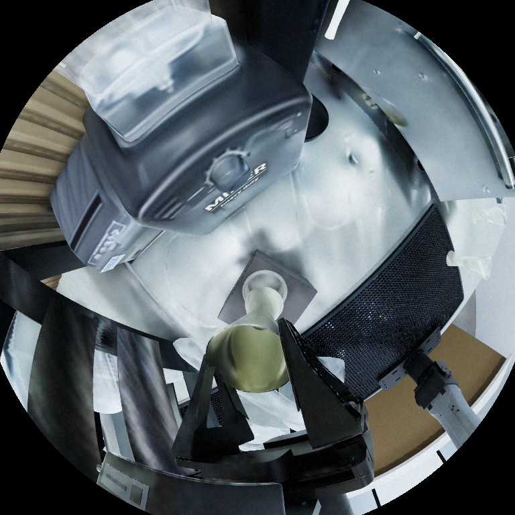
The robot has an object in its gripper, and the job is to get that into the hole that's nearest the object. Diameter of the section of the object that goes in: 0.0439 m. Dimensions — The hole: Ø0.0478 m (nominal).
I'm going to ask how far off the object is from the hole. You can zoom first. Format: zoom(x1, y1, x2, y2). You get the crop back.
zoom(200, 250, 360, 410)
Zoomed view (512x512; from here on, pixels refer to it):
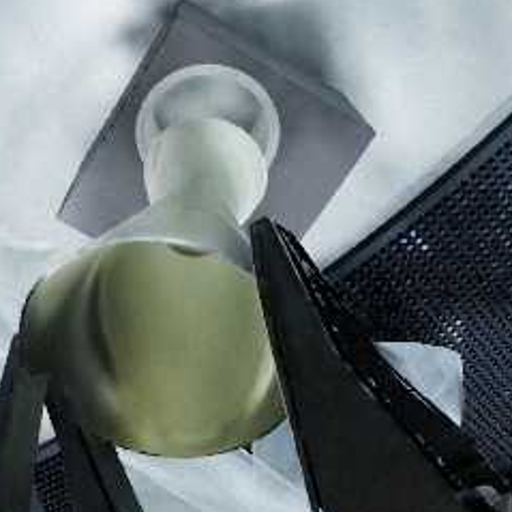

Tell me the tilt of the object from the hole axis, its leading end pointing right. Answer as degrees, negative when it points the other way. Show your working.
Leading end at (204, 175)
50 mm back along its center line: (188, 247)
If it were straight, that would be at (207, 246)
The difference has a component of 19.7 px left
At about 3.59 px/mm, that's 19.7 / 3.59 = 5.5 mm
Its tail end leans asin(5.5 / 50) = 6° that way, so its leading end points right
=> 6

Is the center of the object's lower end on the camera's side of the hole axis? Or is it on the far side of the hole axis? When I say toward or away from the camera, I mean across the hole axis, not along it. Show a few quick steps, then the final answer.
Leading end at (204, 175), hole at (207, 134)
Gap along the axis ≈ 23.2 mm
Pushed straight in, it lands at (204, 152)
Its miss has a component of 17.5 px away from the camera
Scale that way ≈ 2.41 px/mm
Offset = 17.5 / 2.41 = 7.3 mm
=> Far side

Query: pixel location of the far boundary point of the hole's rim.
(210, 190)

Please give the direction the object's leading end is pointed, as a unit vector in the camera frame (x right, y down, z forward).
[0.13, -0.17, 0.98]

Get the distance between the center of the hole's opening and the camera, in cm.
23.8 cm

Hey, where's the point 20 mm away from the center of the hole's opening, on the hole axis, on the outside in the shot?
(208, 153)

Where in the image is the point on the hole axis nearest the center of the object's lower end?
(209, 156)

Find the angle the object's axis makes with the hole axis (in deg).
6
